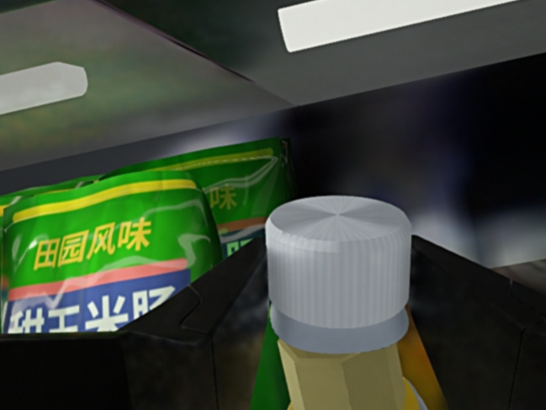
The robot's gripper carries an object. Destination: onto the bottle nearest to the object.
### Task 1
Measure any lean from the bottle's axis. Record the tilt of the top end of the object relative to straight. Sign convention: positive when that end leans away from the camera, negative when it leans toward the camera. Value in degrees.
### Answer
-7°
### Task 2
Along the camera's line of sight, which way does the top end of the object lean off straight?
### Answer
Toward the camera
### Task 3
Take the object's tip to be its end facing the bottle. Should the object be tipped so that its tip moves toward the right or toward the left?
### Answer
Its tip should move toward the right.
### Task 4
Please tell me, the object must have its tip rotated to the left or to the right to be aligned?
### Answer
To the right.
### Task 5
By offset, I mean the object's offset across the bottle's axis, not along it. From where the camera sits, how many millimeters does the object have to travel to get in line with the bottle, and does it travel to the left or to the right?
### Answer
1.9 mm, to the left
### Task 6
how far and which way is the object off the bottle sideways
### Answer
1.9 mm right
